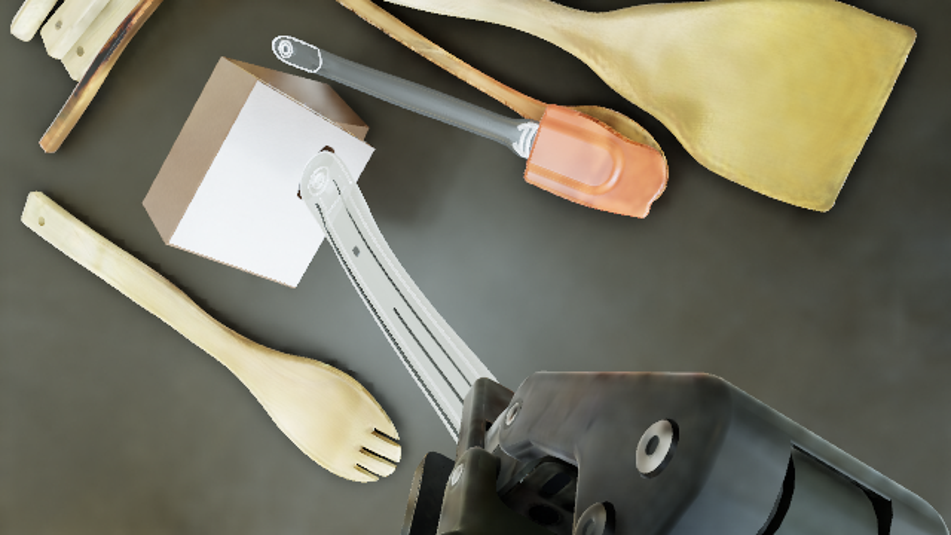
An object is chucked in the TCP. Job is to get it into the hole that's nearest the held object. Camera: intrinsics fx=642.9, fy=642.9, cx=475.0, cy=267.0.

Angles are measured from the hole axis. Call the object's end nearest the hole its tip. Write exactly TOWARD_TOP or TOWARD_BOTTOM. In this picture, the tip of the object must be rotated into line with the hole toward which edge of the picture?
TOWARD_BOTTOM
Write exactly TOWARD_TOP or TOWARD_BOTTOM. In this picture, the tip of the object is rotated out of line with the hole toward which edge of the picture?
TOWARD_TOP
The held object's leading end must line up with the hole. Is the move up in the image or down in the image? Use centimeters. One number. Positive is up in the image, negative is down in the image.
-0.6
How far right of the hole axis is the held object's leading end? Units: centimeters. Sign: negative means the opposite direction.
-0.3
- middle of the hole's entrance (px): (315, 173)
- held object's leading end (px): (311, 163)
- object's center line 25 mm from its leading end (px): (331, 195)
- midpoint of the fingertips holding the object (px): (484, 440)
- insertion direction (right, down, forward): [-0.57, -0.42, 0.71]
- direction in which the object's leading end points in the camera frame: [-0.48, -0.59, 0.65]
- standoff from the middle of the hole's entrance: 0.4 cm
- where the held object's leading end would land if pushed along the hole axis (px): (307, 160)
